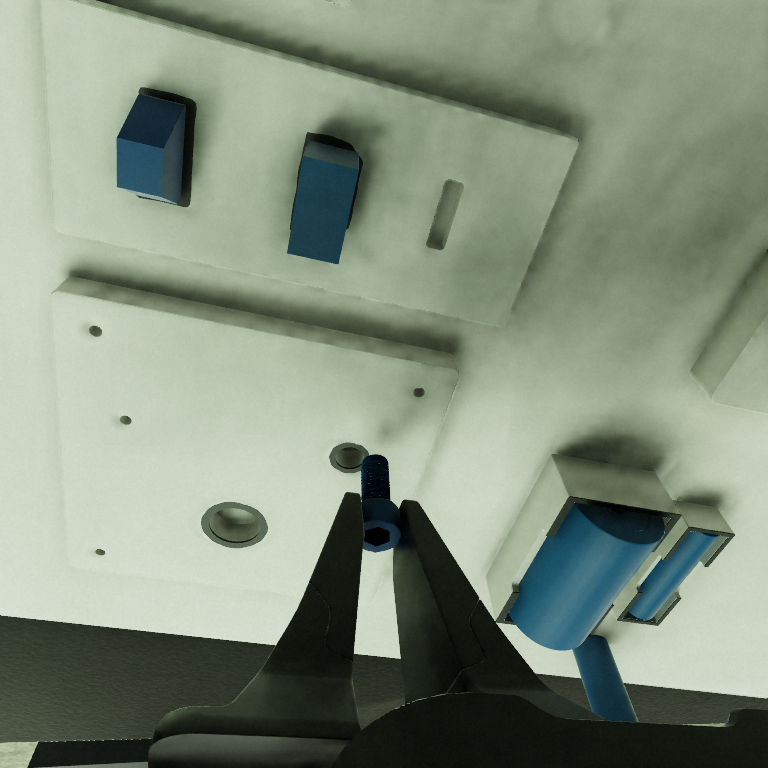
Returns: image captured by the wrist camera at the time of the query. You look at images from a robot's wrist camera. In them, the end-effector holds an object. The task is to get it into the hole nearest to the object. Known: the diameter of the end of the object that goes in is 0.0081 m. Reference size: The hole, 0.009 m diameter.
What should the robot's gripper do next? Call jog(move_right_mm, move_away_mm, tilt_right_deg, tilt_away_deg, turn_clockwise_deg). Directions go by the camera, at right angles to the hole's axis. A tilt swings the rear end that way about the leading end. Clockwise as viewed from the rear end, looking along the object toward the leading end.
jog(-7.7, 5.1, 0, -1, 0)

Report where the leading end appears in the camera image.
(374, 463)

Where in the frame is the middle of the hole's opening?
(349, 458)

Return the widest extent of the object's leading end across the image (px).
28 px

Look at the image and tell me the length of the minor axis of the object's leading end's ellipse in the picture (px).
20 px

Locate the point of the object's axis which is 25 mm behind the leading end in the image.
(376, 527)

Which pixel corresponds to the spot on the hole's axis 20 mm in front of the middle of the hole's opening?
(348, 504)

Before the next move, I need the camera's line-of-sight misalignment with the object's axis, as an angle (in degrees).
42 degrees

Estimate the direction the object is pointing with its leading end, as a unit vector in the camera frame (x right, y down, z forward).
[-0.04, -0.57, 0.82]

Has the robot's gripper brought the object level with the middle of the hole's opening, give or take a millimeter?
No

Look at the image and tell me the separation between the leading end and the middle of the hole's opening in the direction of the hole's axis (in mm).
8.1 mm

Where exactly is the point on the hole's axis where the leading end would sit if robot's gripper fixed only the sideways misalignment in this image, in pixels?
(349, 476)

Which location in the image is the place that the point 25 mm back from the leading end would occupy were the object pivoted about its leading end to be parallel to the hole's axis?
(377, 526)
